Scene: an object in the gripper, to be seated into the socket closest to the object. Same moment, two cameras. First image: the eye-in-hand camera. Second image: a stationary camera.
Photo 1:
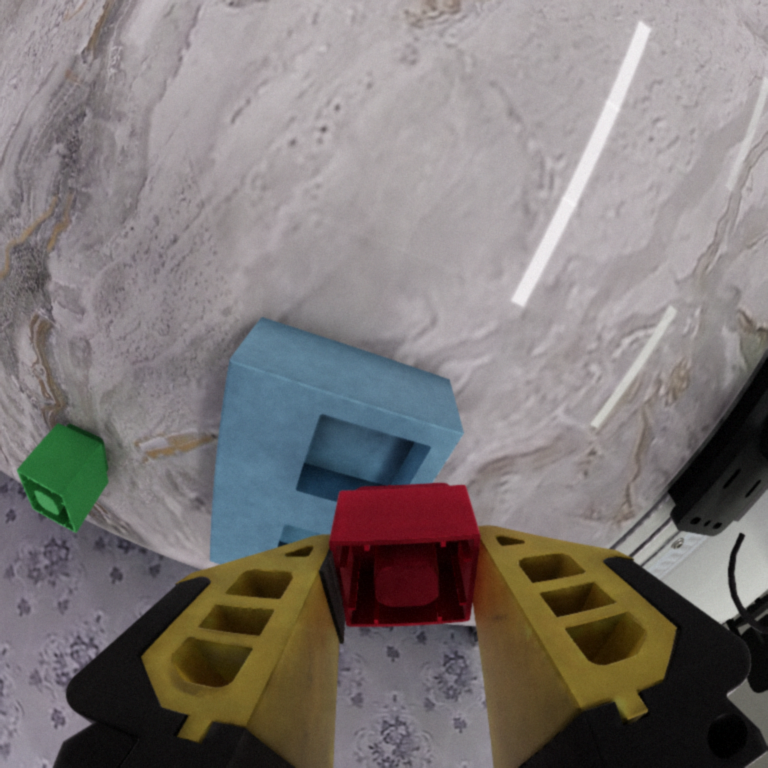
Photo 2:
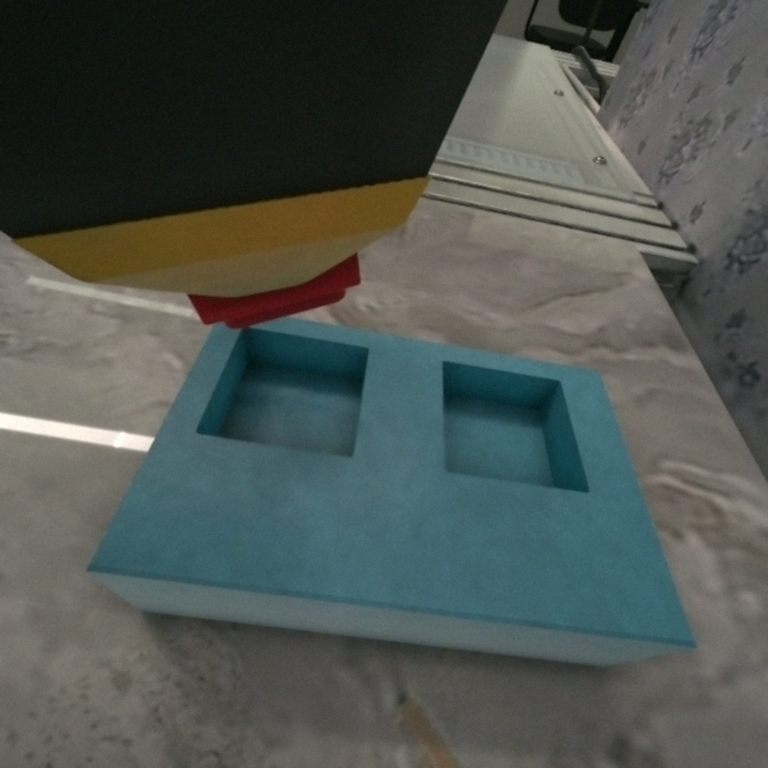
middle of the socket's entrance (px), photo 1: [359, 470]
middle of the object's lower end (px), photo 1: [404, 522]
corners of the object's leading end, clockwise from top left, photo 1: [351, 485], [452, 480], [449, 553], [361, 557]
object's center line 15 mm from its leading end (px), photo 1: [405, 560]
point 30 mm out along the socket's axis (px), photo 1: [353, 547]
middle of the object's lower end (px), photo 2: [277, 278]
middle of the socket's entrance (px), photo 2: [292, 385]
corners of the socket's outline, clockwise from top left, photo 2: [242, 326], [369, 347], [353, 457], [194, 433]
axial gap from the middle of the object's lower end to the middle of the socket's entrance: 22 mm
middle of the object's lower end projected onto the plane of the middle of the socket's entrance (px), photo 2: [281, 346]
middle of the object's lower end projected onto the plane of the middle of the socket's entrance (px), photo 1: [401, 468]

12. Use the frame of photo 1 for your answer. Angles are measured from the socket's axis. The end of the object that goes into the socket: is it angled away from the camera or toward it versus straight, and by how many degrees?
Away from the camera, 12°

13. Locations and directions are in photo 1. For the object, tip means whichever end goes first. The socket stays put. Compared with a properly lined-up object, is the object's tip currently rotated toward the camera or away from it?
The tip is rotated 12° away from the camera.

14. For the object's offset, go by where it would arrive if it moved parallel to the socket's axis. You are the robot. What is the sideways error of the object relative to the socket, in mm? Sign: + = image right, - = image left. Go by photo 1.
+14 mm

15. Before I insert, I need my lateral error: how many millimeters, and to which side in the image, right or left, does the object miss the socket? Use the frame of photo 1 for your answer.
14 mm, right

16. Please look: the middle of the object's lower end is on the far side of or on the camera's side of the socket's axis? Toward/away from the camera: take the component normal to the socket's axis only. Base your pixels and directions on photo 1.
camera's side

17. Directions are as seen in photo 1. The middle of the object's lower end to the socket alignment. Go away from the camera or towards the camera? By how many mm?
1 mm away

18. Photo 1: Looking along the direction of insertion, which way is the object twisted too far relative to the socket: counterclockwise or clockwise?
counterclockwise

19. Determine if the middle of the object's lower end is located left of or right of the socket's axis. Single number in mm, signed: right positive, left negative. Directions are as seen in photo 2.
-3

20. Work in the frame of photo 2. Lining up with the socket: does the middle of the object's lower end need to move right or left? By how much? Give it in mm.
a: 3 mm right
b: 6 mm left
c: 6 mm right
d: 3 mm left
a
